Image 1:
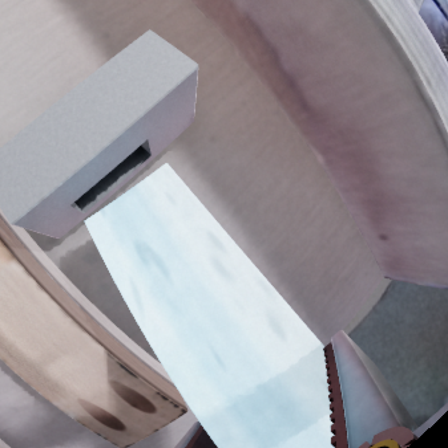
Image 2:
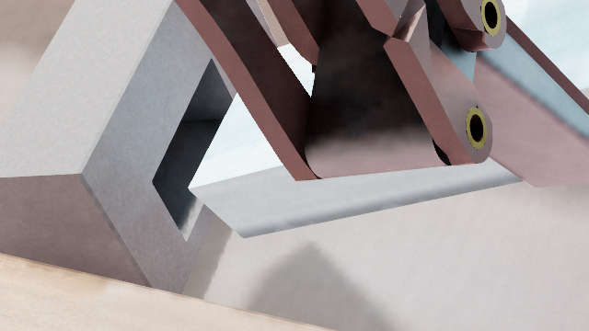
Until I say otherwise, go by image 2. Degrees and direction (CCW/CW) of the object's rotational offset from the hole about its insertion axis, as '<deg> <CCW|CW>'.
4 CCW
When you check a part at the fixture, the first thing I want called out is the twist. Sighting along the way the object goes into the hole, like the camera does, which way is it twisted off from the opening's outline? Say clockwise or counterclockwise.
counterclockwise
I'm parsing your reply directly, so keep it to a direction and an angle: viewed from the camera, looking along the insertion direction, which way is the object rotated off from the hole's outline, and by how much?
counterclockwise 4°
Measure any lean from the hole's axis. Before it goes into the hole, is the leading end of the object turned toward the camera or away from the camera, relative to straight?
away
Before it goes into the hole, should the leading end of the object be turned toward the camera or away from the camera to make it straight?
toward
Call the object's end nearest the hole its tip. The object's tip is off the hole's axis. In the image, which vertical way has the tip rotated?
Down
